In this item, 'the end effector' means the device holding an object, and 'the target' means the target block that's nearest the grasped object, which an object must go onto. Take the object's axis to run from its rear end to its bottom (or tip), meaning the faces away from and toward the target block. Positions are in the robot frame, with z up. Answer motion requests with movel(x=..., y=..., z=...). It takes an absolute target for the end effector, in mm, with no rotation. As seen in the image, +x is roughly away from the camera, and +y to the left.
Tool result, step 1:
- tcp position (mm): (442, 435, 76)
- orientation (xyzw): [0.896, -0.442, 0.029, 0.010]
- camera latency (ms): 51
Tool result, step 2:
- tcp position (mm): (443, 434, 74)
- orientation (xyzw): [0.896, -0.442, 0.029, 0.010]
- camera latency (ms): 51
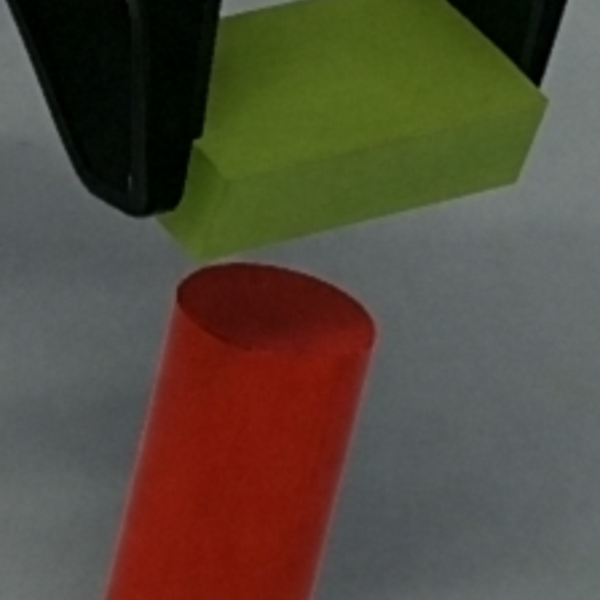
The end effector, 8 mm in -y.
movel(x=443, y=426, z=74)
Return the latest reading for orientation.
[0.896, -0.442, 0.029, 0.010]
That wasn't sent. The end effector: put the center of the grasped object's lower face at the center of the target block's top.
movel(x=441, y=432, z=55)
